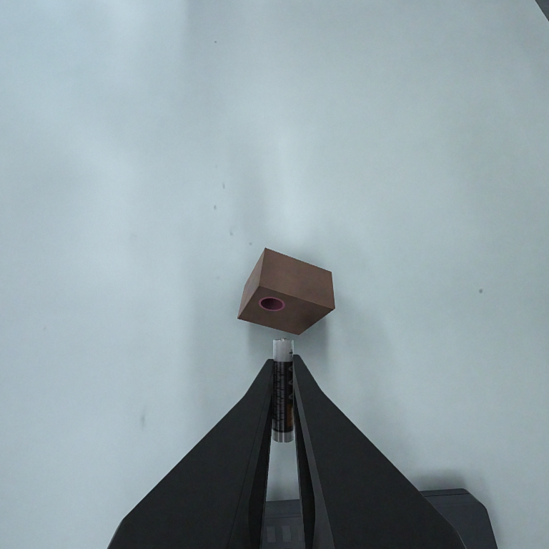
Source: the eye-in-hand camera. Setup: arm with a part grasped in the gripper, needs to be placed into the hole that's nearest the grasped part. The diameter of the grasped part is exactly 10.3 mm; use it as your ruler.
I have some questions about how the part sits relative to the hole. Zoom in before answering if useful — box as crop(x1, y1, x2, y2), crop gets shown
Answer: crop(200, 250, 370, 420)
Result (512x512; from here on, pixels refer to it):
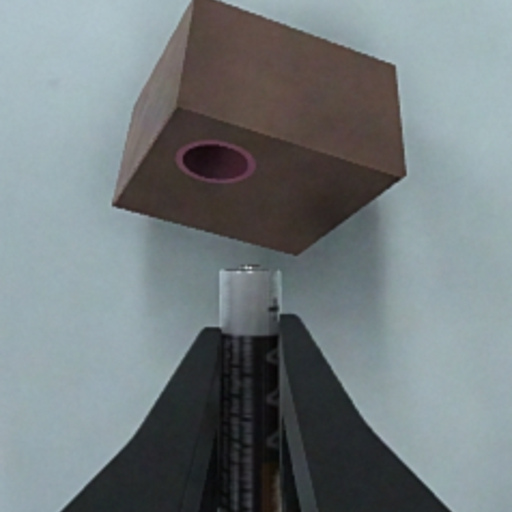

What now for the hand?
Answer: Tilt the part's rear end 5 degrees to the left and 23 degrees nearer to the camera, pivoting on its leading end. Shift the part 7.9 mm to the left and 2.1 mm nearer to the camera. Then slide it straight in.
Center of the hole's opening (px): (215, 162)
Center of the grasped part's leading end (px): (250, 265)
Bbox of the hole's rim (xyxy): [182, 144, 248, 179]
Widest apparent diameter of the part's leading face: 60 px
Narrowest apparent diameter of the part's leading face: 1 px
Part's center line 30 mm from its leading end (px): (249, 463)
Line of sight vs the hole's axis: 59 degrees
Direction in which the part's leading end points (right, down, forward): [0.01, -0.96, 0.27]
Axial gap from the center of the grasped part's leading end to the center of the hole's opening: 18.1 mm
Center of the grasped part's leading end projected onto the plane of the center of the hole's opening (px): (256, 172)
